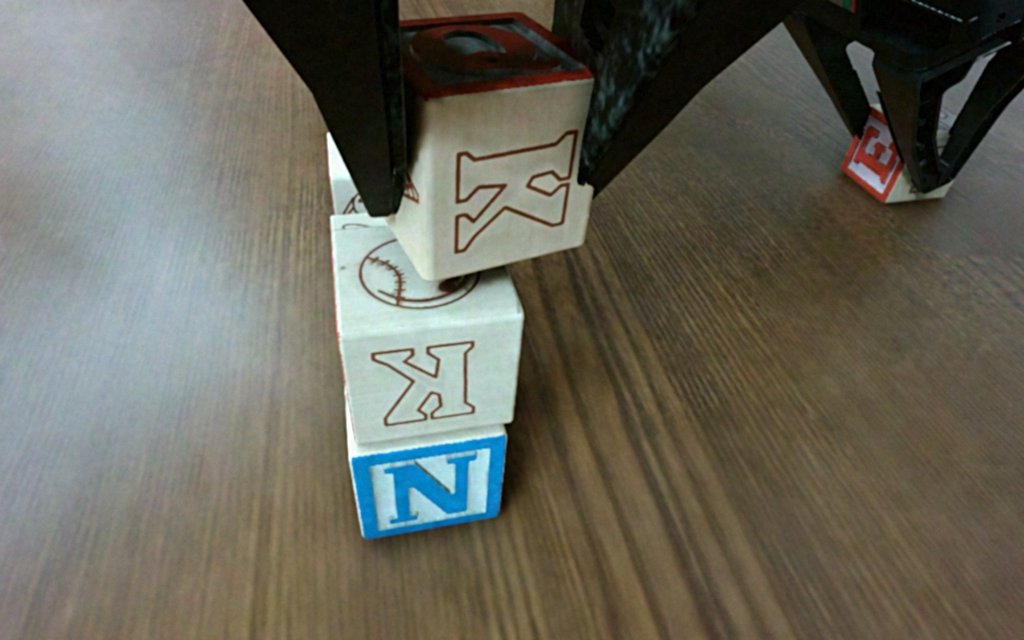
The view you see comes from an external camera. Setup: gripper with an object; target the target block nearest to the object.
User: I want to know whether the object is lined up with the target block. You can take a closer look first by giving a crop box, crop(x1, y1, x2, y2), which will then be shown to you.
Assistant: crop(210, 0, 740, 530)
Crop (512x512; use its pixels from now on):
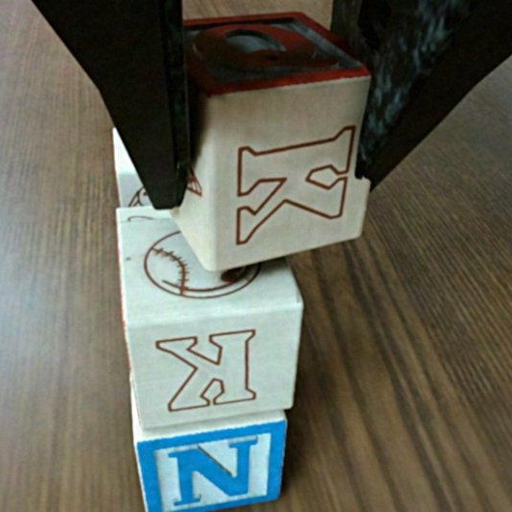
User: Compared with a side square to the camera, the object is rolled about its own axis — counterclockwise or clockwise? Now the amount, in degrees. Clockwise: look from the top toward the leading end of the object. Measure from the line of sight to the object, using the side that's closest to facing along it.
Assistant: Counterclockwise, 26 degrees
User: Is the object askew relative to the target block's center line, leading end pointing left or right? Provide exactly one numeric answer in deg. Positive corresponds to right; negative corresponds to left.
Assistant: -1
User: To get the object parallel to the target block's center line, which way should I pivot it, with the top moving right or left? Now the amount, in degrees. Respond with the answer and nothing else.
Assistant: Left, 1 degree
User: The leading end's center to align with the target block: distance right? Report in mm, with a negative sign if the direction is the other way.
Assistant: -9.0
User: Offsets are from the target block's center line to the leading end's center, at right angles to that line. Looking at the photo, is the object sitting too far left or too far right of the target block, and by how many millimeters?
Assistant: Too far right, 9.0 mm
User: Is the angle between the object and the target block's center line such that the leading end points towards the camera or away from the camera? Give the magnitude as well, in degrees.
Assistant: Towards, 1 degree
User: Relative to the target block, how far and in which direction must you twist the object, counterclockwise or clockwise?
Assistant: Twist it 13° clockwise.
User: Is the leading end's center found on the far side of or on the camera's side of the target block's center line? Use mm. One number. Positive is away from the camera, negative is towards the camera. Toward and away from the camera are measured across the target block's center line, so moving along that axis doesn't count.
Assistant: 6.6
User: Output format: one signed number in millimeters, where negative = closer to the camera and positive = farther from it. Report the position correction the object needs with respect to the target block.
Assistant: -6.6
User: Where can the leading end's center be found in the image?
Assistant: [253, 210]
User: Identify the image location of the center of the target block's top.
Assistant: [204, 257]
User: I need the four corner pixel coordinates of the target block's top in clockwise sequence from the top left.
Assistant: [115, 218], [269, 206], [305, 302], [121, 322]
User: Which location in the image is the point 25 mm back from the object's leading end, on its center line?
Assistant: [259, 76]
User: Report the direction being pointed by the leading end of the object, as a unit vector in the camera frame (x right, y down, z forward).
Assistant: [-0.08, 0.75, 0.66]
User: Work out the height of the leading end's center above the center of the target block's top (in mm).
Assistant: 5.8 mm
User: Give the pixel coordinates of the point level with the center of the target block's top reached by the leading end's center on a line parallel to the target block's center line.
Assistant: [252, 236]
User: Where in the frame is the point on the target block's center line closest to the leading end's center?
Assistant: [203, 231]
